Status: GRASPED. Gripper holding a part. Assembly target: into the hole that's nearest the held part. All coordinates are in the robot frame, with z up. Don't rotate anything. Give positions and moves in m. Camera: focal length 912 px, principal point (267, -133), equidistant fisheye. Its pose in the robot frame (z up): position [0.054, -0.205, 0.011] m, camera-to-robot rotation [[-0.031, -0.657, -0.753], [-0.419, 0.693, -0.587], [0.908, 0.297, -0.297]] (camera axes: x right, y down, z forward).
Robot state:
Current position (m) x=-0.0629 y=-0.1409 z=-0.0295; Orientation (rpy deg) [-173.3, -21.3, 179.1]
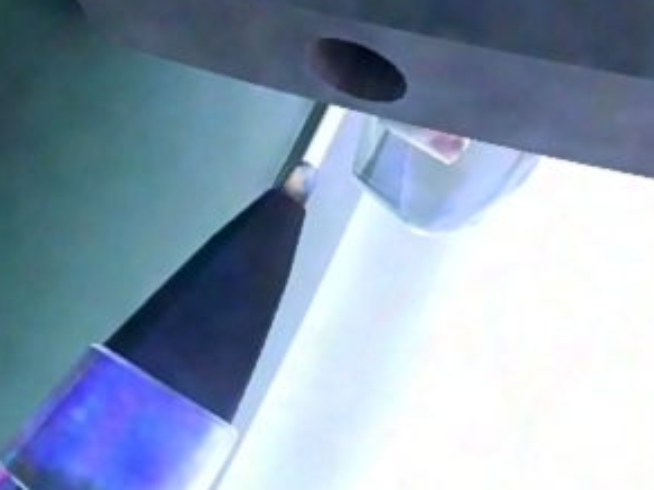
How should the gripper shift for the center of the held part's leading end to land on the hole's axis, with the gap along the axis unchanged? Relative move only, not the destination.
x=0.0026 y=0.0000 z=0.0006
